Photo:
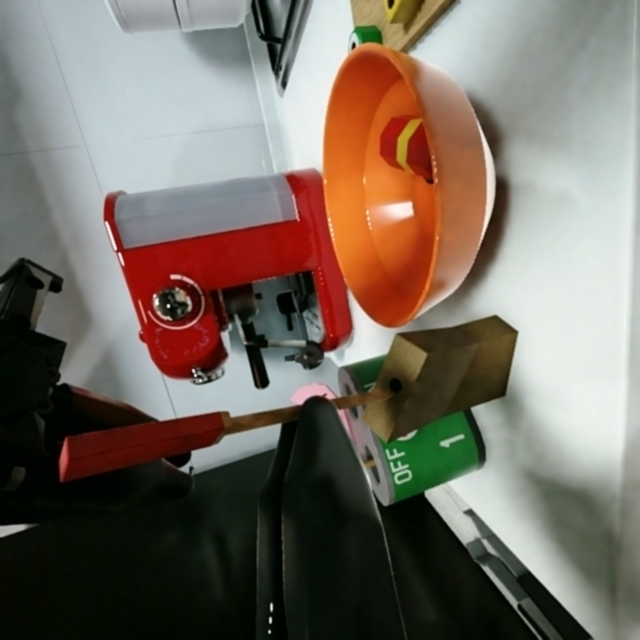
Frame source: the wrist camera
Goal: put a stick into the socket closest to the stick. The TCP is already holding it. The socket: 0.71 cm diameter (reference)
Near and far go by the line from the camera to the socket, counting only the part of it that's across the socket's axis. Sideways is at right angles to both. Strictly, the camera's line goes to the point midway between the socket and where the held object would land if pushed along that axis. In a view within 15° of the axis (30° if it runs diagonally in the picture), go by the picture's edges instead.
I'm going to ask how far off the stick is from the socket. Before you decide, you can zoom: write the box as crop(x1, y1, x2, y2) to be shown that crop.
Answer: crop(330, 360, 430, 460)
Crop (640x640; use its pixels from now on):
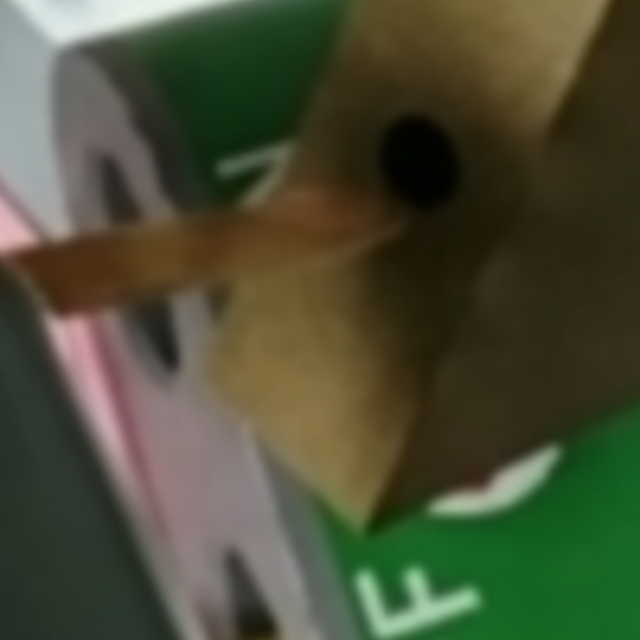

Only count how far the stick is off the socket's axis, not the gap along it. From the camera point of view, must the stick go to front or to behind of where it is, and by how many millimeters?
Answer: To front, 2.0 mm

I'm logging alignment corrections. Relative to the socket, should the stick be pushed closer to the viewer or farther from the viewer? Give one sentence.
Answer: It should be pushed closer to the viewer.

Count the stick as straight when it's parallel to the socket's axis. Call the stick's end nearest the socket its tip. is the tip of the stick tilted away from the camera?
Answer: yes

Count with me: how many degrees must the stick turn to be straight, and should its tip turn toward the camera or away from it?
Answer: 3 degrees, toward the camera.

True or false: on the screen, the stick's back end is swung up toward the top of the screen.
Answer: True

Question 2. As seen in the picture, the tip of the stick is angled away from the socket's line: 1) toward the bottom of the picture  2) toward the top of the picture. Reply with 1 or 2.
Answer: 1

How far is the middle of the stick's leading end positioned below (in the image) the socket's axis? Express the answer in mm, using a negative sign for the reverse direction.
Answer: 2.9

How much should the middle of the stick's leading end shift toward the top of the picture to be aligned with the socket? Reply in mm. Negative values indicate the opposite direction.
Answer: 2.9
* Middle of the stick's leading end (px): (399, 209)
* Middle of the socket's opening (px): (418, 162)
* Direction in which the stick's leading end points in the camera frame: [0.72, 0.04, 0.69]
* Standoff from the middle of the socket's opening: 1.5 mm
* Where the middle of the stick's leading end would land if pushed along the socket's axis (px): (411, 205)
